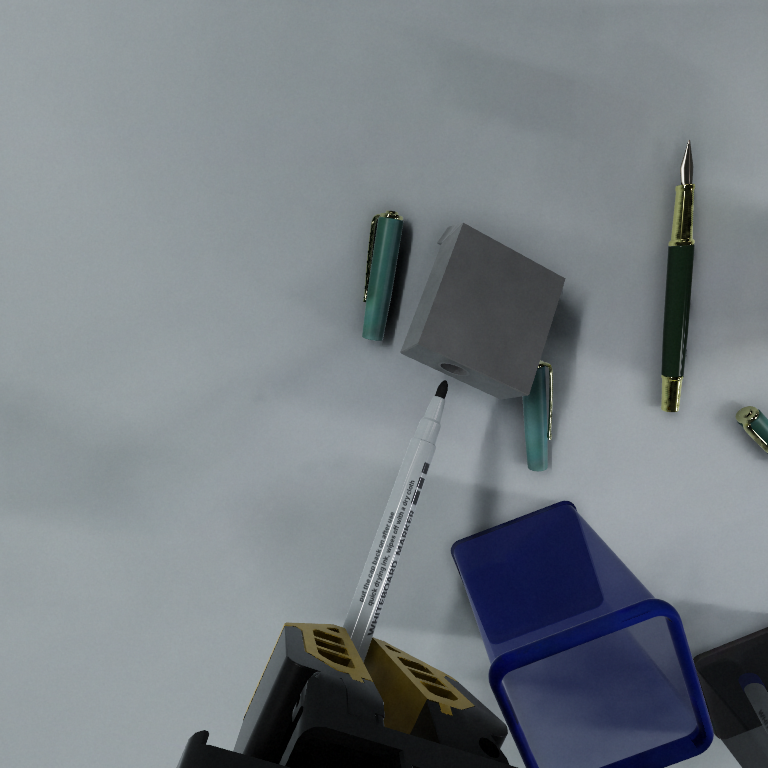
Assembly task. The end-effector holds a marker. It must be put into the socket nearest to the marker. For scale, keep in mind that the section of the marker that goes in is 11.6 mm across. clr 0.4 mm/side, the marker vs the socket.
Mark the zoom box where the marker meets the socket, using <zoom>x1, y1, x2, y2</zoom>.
<zoom>350, 310, 510, 470</zoom>
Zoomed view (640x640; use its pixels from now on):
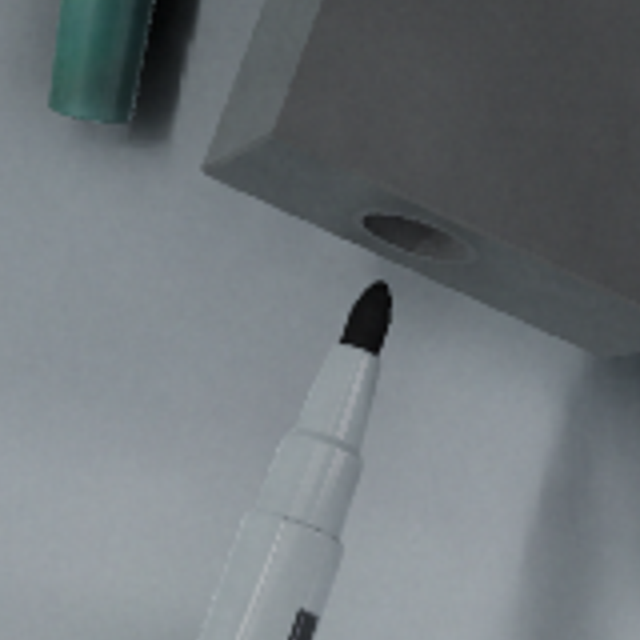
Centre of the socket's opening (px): (415, 237)
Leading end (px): (382, 282)
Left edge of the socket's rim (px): (362, 219)
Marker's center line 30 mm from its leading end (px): (292, 537)
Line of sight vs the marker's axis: 74°
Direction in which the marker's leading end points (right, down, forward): [0.35, -0.91, 0.23]
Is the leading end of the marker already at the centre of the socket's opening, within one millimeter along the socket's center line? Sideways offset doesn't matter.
No
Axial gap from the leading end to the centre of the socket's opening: 6.1 mm
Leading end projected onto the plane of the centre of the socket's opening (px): (400, 232)
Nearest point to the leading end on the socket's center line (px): (397, 287)
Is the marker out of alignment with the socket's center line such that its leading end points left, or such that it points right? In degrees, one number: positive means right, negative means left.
0
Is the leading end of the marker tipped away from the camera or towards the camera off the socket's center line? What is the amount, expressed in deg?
Away, 1°
